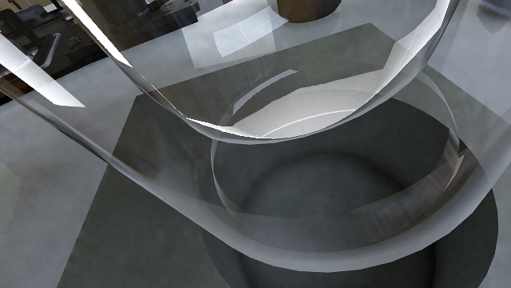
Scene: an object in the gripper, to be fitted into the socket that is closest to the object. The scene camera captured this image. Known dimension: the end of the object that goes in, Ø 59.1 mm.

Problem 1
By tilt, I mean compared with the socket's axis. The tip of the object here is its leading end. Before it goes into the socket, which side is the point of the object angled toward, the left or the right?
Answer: It's angled toward the right.

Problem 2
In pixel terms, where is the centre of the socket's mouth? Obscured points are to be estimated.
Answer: [319, 169]

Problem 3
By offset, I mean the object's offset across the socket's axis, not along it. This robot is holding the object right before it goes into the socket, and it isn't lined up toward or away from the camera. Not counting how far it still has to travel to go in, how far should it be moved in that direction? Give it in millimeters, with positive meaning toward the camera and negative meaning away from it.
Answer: +5.2 mm

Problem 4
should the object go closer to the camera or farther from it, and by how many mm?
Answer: closer to the camera, 5.2 mm

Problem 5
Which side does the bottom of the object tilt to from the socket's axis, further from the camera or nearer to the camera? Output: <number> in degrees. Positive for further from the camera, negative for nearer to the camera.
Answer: 1

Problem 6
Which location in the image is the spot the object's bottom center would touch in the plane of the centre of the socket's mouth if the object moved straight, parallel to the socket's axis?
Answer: [314, 153]

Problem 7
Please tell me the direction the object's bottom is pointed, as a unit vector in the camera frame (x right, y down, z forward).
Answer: [0.37, 0.62, 0.69]

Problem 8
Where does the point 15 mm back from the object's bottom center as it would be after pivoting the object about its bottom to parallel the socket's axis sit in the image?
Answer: [306, 74]

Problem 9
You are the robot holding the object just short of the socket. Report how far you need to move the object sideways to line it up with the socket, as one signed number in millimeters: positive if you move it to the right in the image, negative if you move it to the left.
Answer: +0.9 mm

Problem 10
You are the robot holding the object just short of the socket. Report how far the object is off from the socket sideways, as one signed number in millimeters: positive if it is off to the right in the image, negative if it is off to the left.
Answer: -0.9 mm

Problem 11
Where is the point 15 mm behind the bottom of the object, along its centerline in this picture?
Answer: [295, 77]

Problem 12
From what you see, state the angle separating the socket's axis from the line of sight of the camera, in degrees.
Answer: 34

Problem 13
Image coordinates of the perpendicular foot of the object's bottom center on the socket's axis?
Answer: [318, 148]

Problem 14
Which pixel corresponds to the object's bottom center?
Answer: [312, 131]

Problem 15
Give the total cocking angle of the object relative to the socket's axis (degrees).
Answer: 7
